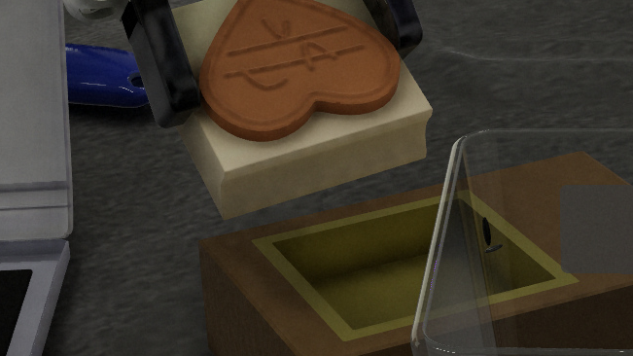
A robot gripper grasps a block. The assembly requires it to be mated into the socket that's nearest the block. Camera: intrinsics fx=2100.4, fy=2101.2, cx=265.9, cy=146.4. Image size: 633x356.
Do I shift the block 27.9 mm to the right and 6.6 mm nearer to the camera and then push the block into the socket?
Not yet. Swing the block's top 6° to the left and 27° further from the camera, pivoting on its bottom. Then make that move, and slide it straight in.
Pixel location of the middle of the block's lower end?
(283,111)
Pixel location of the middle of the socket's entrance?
(409,260)
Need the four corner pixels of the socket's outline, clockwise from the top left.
(271,242), (460,198), (556,278), (353,330)
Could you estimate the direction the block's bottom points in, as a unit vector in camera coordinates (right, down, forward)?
[-0.03, 0.64, 0.77]
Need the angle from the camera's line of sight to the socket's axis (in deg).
63
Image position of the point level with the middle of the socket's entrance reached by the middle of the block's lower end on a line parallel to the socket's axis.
(294,255)
